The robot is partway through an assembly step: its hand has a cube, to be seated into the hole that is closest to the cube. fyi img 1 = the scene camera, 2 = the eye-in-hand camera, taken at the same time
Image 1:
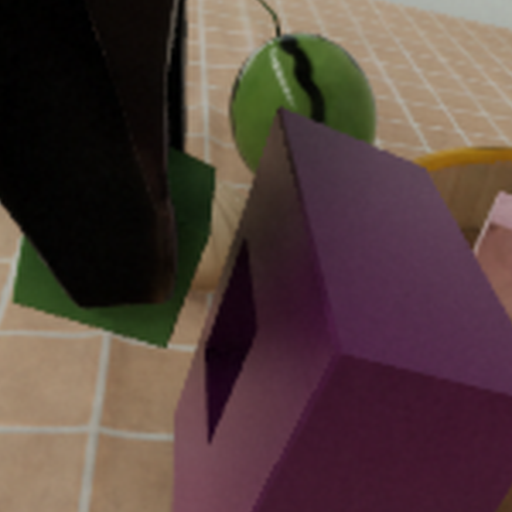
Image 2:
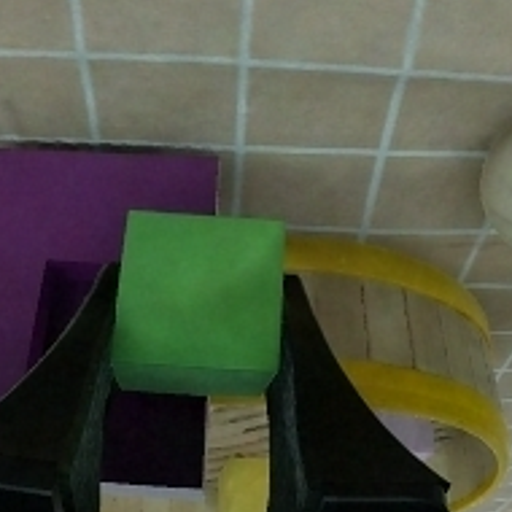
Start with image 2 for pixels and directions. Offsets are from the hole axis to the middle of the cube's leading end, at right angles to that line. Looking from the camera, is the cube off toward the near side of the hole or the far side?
Near side

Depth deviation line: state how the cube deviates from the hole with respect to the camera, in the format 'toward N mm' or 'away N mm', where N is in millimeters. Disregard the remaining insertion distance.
toward 11.1 mm

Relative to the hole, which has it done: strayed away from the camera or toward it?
toward

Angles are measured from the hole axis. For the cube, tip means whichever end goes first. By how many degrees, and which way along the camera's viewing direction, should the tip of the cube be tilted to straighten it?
4° toward the camera

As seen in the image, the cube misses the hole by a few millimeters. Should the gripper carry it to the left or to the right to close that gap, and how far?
To the left, 23.3 mm

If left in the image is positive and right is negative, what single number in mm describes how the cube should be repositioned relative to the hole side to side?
+23.3 mm

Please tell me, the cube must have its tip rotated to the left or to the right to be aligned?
To the right.

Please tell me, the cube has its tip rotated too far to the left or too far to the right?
Too far to the left.
